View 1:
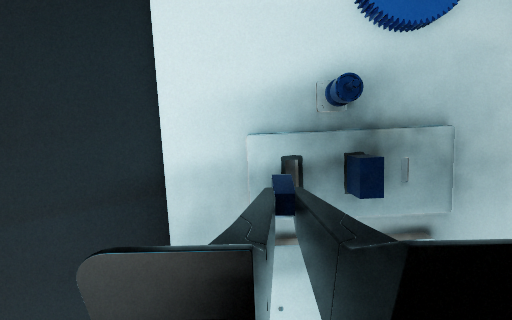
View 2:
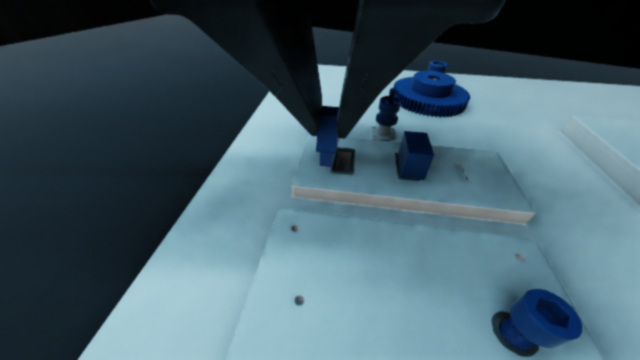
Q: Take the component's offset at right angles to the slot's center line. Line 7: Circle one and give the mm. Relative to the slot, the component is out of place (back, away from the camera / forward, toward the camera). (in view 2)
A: Forward, toward the camera, 5.8 mm
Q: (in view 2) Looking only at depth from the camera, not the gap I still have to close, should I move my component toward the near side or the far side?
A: Toward the far side.
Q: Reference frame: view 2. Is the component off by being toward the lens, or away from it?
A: Toward the lens, 5.8 mm.
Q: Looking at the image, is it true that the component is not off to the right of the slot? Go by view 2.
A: Yes
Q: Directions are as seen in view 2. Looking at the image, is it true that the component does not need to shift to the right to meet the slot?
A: No
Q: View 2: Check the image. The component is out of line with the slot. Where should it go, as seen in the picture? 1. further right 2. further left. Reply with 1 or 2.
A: 1
